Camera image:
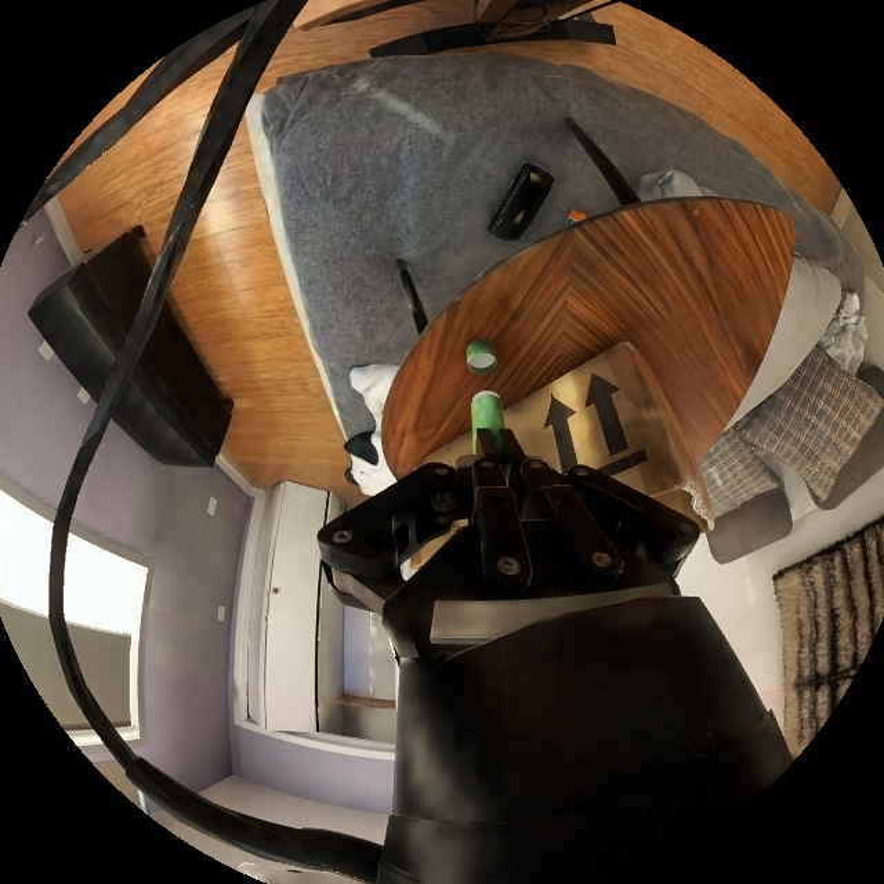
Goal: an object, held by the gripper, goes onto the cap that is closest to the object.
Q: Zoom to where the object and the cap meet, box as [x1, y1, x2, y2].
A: [420, 320, 560, 460]
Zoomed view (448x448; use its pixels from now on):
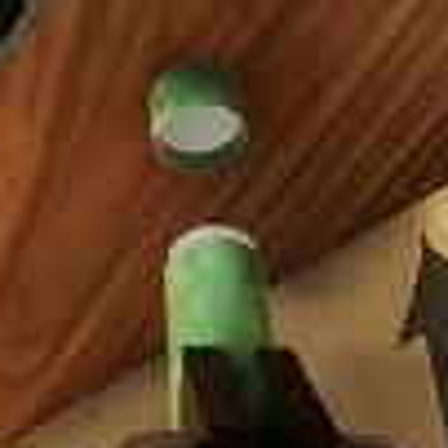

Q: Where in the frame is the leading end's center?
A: (212, 250)

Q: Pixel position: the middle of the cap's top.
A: (198, 123)

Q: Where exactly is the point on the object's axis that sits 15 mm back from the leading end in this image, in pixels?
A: (218, 316)

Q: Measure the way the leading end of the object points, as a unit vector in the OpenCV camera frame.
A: [0.00, -0.85, 0.53]

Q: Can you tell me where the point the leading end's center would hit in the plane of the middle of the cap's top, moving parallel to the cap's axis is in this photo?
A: (200, 150)

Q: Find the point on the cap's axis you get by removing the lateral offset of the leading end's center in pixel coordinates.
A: (210, 223)

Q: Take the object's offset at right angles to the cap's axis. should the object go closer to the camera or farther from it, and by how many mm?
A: closer to the camera, 8 mm

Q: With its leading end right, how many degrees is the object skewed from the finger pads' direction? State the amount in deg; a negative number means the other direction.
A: -1
